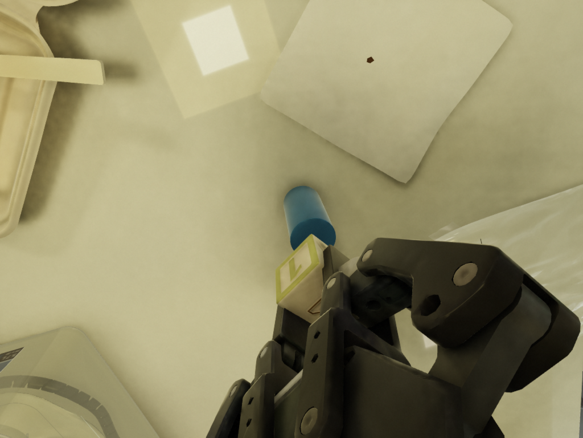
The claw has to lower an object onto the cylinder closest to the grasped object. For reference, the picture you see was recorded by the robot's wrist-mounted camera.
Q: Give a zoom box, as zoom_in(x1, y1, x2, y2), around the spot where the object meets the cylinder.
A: zoom_in(250, 200, 400, 350)
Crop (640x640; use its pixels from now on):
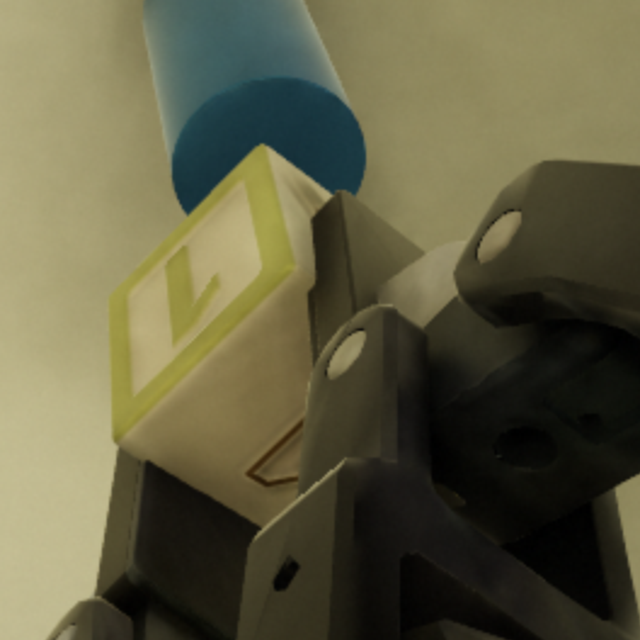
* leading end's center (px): (270,283)
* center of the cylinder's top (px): (270,167)
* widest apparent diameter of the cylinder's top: 197 px
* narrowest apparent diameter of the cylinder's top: 170 px
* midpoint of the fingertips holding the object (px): (295,350)
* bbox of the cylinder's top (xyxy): [171, 77, 367, 252]
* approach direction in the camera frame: [-0.09, -0.42, 0.90]
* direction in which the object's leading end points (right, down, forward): [-0.07, -0.41, 0.91]
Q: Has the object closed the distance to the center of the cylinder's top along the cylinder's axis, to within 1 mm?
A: no
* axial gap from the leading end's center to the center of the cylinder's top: 30.7 mm
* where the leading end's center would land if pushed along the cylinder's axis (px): (239,169)
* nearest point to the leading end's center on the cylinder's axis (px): (305,281)
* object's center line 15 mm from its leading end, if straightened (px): (289,352)
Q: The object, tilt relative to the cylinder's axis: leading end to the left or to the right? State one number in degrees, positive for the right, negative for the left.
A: 1
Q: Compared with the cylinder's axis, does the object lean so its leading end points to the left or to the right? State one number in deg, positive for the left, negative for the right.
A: -1
